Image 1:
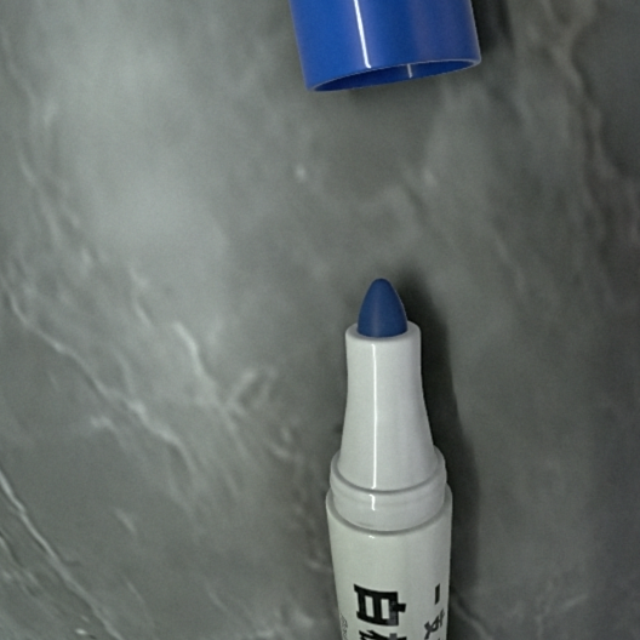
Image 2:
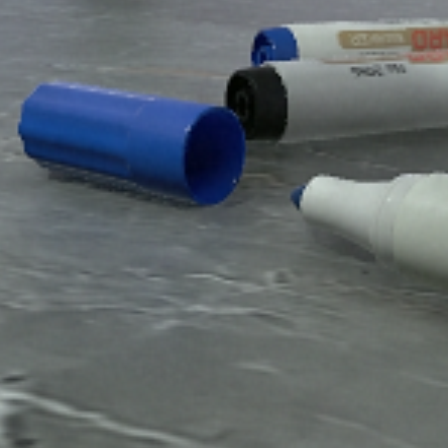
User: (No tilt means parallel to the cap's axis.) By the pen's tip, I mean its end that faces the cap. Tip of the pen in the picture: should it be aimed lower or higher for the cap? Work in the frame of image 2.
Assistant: lower

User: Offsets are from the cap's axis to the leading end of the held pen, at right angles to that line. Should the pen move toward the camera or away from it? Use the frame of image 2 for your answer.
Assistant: away

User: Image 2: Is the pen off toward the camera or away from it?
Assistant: toward

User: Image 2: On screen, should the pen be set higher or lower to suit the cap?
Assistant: higher

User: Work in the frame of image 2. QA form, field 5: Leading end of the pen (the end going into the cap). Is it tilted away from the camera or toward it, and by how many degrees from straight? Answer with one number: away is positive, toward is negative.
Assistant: 8°

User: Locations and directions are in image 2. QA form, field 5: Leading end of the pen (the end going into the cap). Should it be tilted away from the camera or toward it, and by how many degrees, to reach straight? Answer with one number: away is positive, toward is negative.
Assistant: -8°

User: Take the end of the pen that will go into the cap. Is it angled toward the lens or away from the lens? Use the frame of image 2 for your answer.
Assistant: Away from the lens
